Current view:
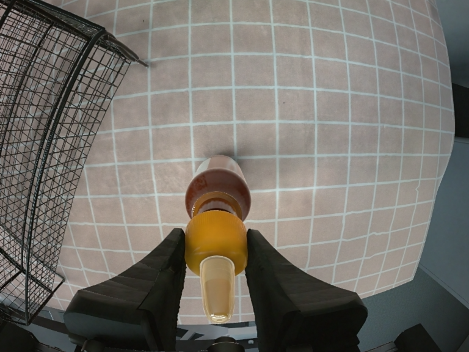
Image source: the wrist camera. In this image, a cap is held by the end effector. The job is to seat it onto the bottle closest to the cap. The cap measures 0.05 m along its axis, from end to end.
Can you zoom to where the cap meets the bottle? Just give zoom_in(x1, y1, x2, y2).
zoom_in(130, 162, 320, 352)
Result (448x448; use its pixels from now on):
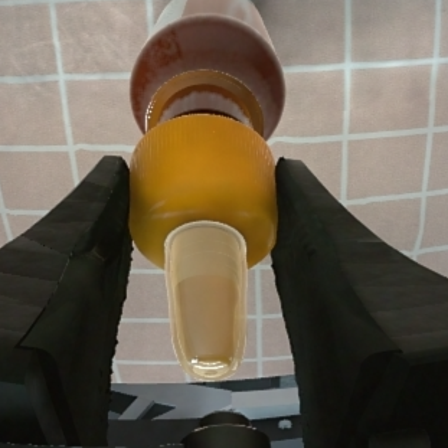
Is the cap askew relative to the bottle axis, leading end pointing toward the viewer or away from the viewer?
Toward
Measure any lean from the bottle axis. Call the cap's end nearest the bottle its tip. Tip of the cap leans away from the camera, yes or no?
No
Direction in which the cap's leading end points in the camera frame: [-0.06, -0.47, 0.88]
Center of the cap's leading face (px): [202, 170]
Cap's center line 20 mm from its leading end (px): [202, 239]
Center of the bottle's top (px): [204, 157]
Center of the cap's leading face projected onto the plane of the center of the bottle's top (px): [203, 158]
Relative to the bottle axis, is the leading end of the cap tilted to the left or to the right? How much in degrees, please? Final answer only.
1.6° left
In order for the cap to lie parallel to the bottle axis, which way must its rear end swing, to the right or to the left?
Left
